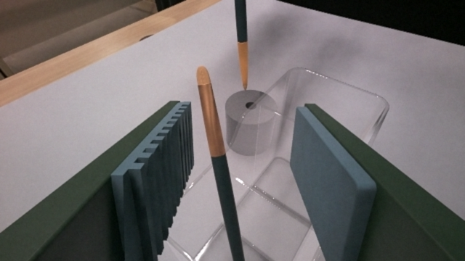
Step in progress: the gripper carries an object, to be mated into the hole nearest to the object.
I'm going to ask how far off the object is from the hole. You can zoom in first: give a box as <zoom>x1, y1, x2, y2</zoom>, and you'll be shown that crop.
<zoom>200, 40, 300, 140</zoom>
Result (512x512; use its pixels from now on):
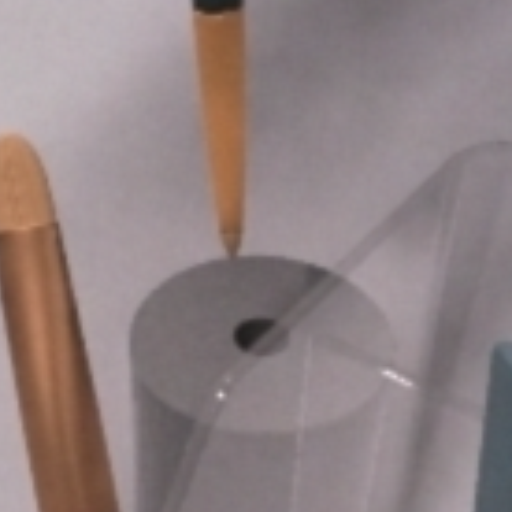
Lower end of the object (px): (232, 261)
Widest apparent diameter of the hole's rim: 57 px
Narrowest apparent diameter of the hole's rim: 38 px
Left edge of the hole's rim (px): (232, 335)
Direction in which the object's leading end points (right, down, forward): [0.09, 0.75, 0.65]
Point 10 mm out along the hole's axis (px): (265, 292)
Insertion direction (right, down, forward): [0.00, 0.67, 0.74]
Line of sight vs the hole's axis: 48°
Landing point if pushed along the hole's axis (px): (228, 341)
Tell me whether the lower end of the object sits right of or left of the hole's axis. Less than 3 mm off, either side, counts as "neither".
Left
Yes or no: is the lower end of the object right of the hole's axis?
No
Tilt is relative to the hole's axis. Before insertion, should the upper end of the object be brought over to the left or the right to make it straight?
right
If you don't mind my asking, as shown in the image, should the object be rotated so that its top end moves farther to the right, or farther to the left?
Its top end should move 6° farther to the right.
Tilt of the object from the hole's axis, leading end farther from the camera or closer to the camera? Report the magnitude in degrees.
6° closer
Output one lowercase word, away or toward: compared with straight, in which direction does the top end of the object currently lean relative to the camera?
away
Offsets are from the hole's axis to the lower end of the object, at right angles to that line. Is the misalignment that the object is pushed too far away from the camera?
No
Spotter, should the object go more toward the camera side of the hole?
No
